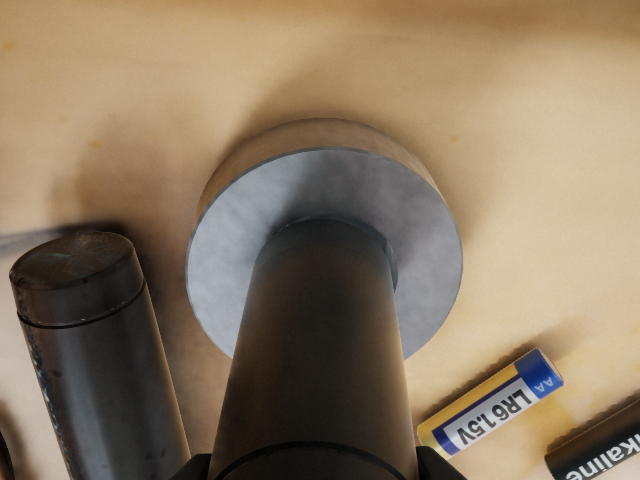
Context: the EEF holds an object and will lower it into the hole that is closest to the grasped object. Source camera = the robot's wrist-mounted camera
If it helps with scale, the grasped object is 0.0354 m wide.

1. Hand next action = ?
Tilt the object's rear end 5 degrees to the right and 4 degrees further from the camera, pivoting on its leading end. Move the object 1.2 mm to the right and 2.1 mm further from the camera. Then push it straight in.
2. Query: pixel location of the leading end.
(321, 281)
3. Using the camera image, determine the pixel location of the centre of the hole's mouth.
(326, 279)
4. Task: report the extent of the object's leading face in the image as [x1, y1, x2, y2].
[252, 217, 391, 340]
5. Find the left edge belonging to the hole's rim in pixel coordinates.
(253, 289)
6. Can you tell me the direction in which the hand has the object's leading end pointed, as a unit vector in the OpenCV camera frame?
[0.02, -0.42, 0.91]
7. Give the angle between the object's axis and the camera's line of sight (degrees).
29
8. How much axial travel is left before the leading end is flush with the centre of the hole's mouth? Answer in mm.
4.3 mm
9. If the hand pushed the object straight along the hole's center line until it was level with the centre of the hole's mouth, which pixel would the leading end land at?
(320, 273)
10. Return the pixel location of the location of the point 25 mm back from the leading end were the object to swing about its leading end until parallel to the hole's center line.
(329, 341)
